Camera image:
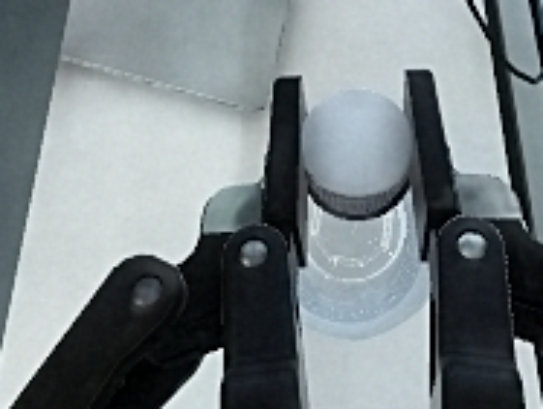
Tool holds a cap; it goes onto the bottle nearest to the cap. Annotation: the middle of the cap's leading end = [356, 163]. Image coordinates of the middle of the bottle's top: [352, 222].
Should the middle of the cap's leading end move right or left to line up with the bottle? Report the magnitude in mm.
1.0 mm left
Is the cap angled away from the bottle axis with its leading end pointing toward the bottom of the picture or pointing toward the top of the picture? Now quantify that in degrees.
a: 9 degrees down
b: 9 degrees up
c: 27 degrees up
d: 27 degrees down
a
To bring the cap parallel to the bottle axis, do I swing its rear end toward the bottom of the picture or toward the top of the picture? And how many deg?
9 degrees down
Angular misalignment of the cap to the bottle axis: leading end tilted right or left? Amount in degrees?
1 degree right
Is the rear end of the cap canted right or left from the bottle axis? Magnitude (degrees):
1 degree left
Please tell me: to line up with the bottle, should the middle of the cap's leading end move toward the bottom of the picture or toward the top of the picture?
Down
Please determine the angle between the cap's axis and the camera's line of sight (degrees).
18
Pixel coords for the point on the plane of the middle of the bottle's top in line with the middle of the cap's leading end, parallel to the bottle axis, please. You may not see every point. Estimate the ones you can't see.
[355, 171]
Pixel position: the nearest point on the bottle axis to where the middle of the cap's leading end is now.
[352, 218]
